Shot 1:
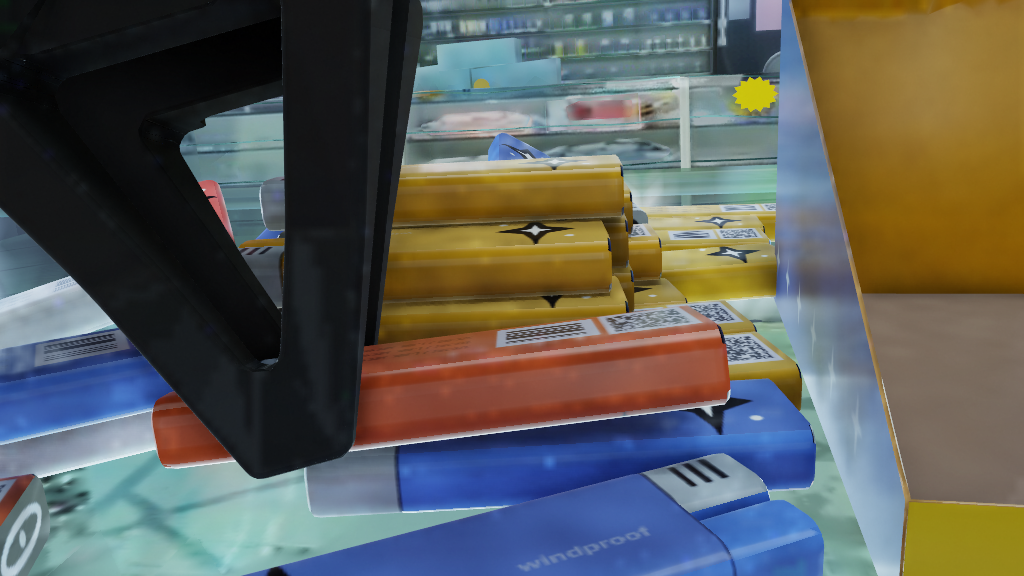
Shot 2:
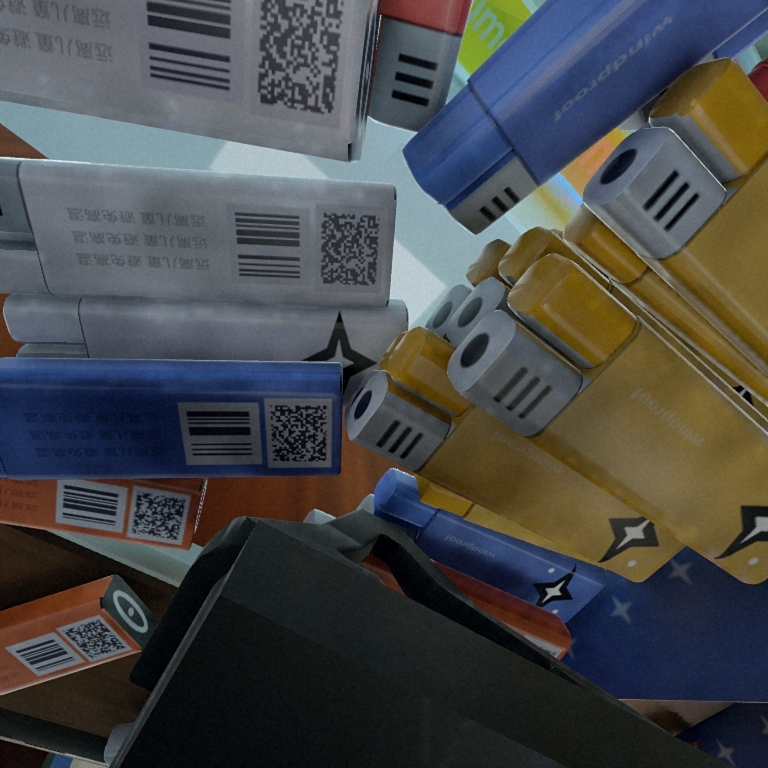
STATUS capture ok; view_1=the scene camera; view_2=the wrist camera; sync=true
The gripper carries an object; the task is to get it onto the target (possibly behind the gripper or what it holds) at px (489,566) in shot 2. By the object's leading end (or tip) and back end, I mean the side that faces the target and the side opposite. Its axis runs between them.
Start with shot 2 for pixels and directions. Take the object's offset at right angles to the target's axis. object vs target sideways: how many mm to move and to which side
21.2 mm, right

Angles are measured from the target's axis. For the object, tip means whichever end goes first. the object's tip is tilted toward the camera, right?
no

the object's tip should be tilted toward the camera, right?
yes

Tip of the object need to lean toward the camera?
Yes

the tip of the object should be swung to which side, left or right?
right
